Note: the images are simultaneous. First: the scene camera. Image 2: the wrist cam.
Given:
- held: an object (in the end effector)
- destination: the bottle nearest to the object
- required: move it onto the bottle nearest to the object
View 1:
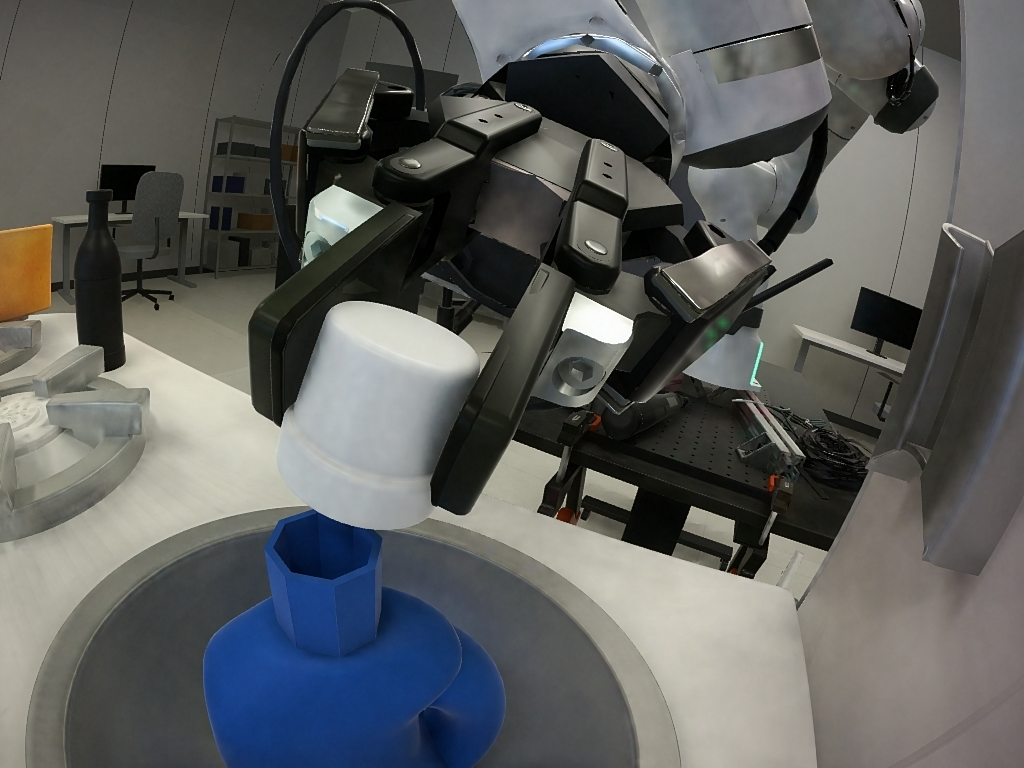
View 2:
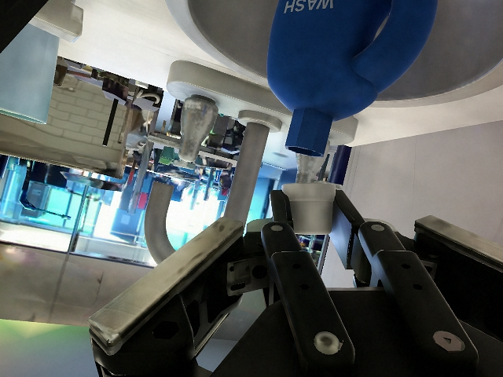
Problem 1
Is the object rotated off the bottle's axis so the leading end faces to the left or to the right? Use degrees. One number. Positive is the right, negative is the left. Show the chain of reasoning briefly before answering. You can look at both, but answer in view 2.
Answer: Leading end at (308, 185)
20 mm back along its center line: (308, 227)
If it were straight, that would be at (298, 225)
The difference has a component of 9.9 px to the right
At about 2.13 px/mm, that's 9.9 / 2.13 = 4.6 mm
Its tail end leans asin(4.6 / 20) = 13° that way, so its leading end points to the left
=> -13
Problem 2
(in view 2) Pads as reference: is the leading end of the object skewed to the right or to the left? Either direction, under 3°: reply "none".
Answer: none
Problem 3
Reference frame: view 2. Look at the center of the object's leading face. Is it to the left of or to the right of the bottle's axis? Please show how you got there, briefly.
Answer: Leading end at (308, 185), bottle at (304, 151)
Gap along the axis ≈ 15.2 mm
Pushed straight on, it lands at (315, 154)
Its miss has a component of 11.8 px to the right
Scale that way ≈ 2.1 px/mm
Offset = 11.8 / 2.1 = 5.6 mm
=> Right
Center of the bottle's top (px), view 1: (324, 543)
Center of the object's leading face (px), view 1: (358, 471)
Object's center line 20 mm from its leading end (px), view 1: (400, 351)
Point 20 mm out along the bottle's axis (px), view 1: (322, 437)
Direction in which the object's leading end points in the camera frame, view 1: [-0.40, 0.86, 0.31]
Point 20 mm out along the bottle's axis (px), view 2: (294, 192)
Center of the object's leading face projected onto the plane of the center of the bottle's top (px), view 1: (357, 548)
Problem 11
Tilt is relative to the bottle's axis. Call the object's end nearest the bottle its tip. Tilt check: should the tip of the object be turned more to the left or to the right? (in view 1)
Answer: right
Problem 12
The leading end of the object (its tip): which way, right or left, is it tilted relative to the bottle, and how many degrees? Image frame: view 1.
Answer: Left, 13°
